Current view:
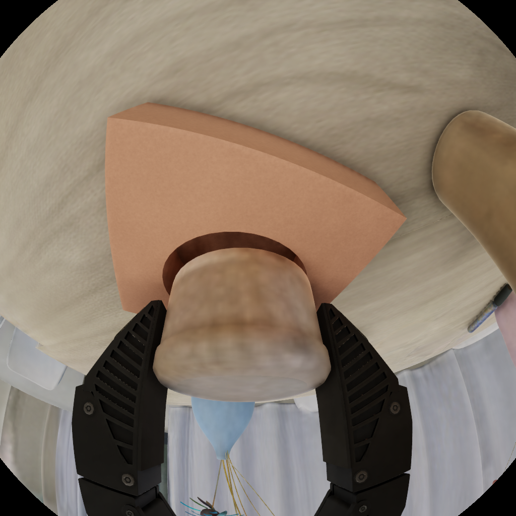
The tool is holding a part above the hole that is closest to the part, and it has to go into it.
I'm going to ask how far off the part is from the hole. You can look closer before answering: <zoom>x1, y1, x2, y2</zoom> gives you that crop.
<zoom>70, 160, 350, 440</zoom>
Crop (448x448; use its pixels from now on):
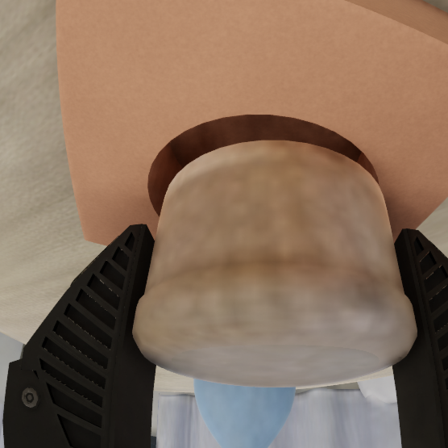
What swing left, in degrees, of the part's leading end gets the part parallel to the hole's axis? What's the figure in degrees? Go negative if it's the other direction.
0
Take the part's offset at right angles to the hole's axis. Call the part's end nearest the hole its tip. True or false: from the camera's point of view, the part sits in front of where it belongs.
False
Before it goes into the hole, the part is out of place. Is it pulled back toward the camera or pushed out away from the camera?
Pushed out
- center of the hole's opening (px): [262, 206]
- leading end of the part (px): [274, 220]
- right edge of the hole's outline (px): [376, 208]
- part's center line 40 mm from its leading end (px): [275, 356]
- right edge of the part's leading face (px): [380, 220]
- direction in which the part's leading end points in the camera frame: [-0.04, -0.70, 0.72]
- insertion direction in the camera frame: [-0.04, -0.71, 0.70]
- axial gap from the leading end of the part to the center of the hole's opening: 2 mm
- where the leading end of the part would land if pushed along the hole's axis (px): [274, 214]
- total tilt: 1°
